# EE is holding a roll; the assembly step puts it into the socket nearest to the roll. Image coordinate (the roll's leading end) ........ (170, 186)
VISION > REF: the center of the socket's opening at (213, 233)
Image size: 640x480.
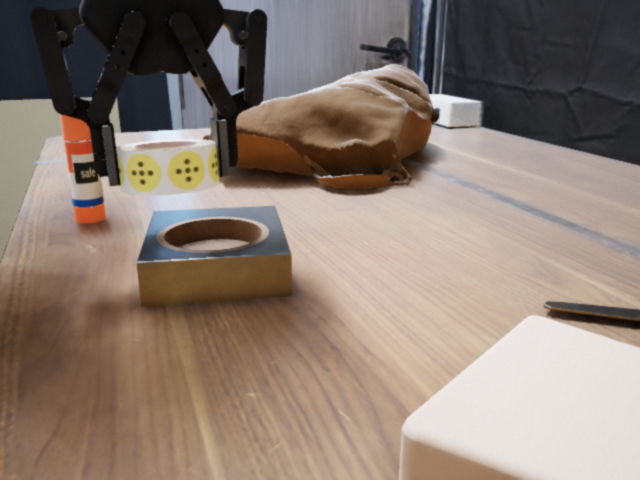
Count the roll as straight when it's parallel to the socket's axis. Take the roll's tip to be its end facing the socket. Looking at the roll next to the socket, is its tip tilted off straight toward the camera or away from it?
Its tip is tilted off toward the camera.
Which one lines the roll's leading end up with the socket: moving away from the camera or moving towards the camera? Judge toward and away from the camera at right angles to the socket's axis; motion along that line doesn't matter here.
away
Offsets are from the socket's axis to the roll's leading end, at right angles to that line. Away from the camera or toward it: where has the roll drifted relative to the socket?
Toward it
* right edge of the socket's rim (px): (261, 230)
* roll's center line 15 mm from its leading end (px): (168, 163)
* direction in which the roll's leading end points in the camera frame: [0.04, 0.96, 0.26]
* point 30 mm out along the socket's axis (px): (211, 191)
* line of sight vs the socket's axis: 71°
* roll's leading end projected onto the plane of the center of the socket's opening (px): (175, 239)
